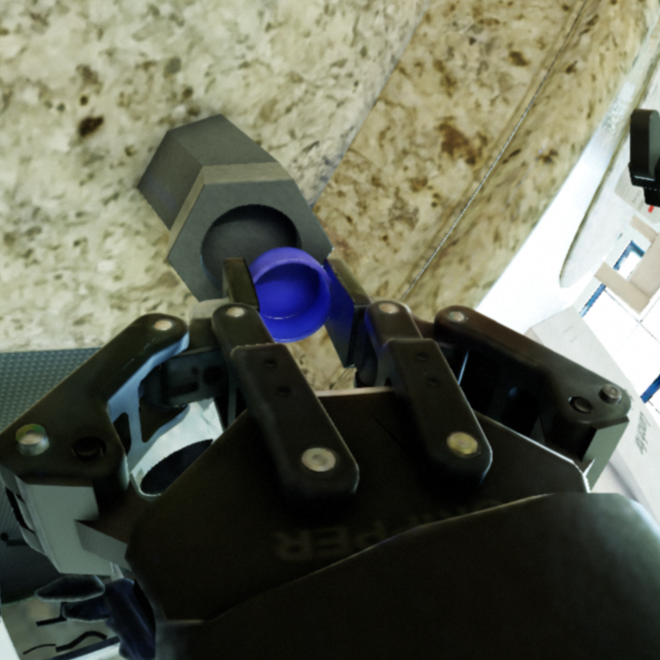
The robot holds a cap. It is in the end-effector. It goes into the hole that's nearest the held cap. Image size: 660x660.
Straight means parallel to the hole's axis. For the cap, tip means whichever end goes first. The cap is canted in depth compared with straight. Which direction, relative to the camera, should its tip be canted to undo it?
Toward the camera

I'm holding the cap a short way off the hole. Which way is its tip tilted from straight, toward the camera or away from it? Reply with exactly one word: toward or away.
away

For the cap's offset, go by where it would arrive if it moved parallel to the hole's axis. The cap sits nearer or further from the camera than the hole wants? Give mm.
Further, 12.7 mm.

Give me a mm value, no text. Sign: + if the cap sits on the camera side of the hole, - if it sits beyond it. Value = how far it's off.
-12.7

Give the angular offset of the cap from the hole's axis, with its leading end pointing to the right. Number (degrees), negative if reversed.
-2

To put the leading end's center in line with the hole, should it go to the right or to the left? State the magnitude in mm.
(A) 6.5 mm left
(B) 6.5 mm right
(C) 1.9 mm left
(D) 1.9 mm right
A
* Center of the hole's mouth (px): x=251, y=253
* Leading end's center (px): x=281, y=283
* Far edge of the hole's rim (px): x=266, y=296
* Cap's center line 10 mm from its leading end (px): x=286, y=295

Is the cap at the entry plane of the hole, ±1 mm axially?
No
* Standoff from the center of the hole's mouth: 4.3 mm
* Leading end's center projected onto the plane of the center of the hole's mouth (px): x=279, y=278
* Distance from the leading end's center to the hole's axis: 14.3 mm
